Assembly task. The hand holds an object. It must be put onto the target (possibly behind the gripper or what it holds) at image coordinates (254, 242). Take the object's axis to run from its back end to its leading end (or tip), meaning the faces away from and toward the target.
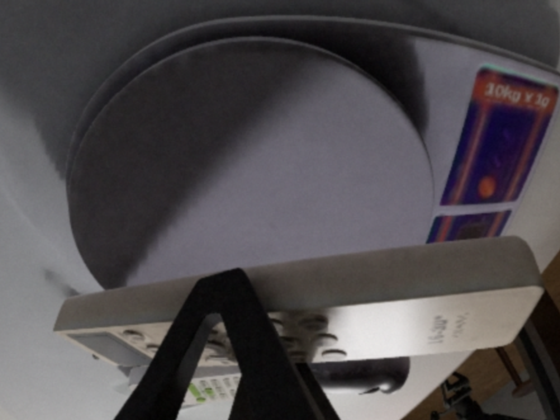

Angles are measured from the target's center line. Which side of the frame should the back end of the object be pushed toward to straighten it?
Right
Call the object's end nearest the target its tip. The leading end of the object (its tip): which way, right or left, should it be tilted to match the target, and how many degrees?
Left, 9.9°
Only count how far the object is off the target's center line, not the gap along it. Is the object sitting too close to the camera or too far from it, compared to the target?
Too far
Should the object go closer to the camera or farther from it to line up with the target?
Closer
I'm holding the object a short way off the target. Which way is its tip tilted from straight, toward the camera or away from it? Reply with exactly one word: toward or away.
toward
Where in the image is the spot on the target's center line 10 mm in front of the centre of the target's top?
(255, 260)
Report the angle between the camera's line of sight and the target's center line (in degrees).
40.8 degrees
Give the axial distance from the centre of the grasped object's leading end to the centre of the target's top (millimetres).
25.3 mm
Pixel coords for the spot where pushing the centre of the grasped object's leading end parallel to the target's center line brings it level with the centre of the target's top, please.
(255, 245)
